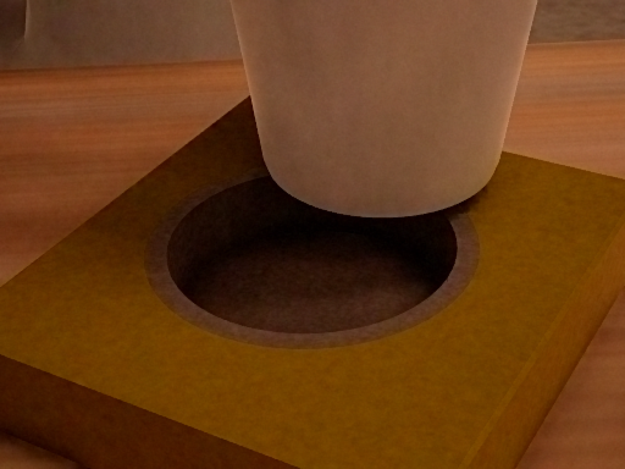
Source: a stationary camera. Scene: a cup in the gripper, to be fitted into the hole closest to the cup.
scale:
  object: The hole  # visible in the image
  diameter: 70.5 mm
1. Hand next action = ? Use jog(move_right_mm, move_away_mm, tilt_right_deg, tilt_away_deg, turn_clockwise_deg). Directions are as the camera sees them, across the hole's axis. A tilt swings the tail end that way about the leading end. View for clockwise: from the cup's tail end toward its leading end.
jog(-17.8, -32.6, -1, 0, 0)
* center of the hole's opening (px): (311,244)
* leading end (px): (380,155)
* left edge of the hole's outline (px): (166,246)
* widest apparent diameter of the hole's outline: 290 px
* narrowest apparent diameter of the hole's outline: 162 px
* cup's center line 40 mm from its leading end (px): (382,12)
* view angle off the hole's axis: 56°
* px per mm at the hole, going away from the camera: 2.3
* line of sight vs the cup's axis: 60°
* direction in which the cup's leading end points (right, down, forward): [0.02, 0.83, 0.55]
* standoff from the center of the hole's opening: 5.6 mm
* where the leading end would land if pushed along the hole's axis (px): (380,174)
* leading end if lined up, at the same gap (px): (310,224)
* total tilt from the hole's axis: 1°
